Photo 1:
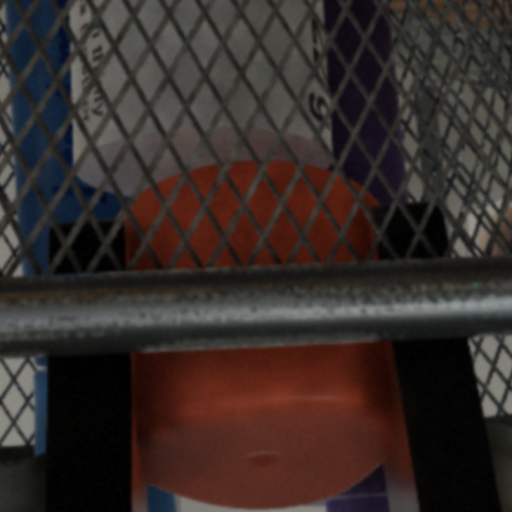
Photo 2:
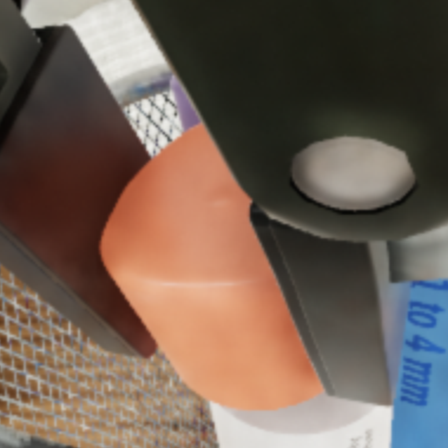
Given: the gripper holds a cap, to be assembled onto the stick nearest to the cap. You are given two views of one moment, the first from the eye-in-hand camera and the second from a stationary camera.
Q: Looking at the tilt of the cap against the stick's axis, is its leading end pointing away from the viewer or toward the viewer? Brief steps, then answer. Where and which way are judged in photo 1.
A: If it were straight, the cap would be seen about 76° from end-on
It's seen about 59° from end-on
Its rear end leans 76 - 59 = 17° toward the viewer, so its leading end points away from the viewer
=> Away

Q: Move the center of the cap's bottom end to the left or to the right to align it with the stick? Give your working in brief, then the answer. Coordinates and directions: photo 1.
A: Leading end at (248, 235), stick at (204, 167)
Gap along the axis ≈ 7.4 mm
Pushed straight on, it lands at (245, 165)
Its miss has a component of 41.2 px to the right
Scale that way ≈ 9.82 px/mm
Offset = 41.2 / 9.82 = 4.2 mm
=> Left

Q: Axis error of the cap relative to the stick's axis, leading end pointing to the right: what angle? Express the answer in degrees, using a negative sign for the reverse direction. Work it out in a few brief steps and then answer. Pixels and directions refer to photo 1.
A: Leading end at (248, 235)
20 mm back along its center line: (260, 416)
If it were straight, that would be at (259, 432)
The difference has a component of 1.7 px to the right
At about 10.39 px/mm, that's 1.7 / 10.39 = 0.2 mm
Its rear end leans asin(0.2 / 20) = 1° that way, so its leading end points to the left
=> -1

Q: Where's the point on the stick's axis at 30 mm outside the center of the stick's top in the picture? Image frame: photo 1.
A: (217, 462)

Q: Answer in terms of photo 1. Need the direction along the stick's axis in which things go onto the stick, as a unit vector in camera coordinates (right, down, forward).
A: [-0.06, -0.97, 0.22]

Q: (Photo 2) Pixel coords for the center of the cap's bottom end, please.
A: (261, 317)

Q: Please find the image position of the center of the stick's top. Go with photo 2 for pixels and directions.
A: (294, 359)

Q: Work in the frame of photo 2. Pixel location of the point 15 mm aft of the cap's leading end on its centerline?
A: (237, 249)

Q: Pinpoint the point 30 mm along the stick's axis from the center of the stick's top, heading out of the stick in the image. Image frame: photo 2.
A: (279, 169)

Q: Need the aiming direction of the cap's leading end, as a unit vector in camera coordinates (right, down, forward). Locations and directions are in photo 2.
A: [0.33, 0.58, 0.75]

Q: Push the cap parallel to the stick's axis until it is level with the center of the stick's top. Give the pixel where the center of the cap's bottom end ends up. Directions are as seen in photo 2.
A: (265, 355)

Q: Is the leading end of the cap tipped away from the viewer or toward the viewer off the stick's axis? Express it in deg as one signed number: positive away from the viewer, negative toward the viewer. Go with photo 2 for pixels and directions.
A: 16

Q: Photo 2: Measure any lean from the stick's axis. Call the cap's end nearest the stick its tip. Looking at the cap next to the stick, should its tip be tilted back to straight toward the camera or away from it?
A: Its tip should be tilted back toward the camera.
